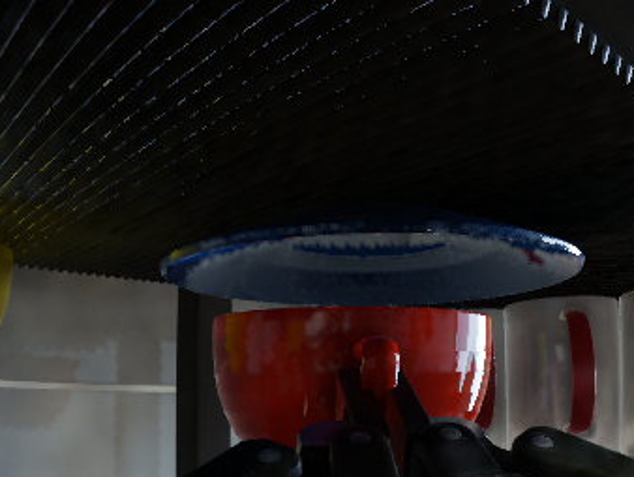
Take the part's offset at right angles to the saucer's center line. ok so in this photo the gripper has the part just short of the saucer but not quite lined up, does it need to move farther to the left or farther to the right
farther to the right
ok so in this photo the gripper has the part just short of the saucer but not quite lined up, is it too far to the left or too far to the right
too far to the left
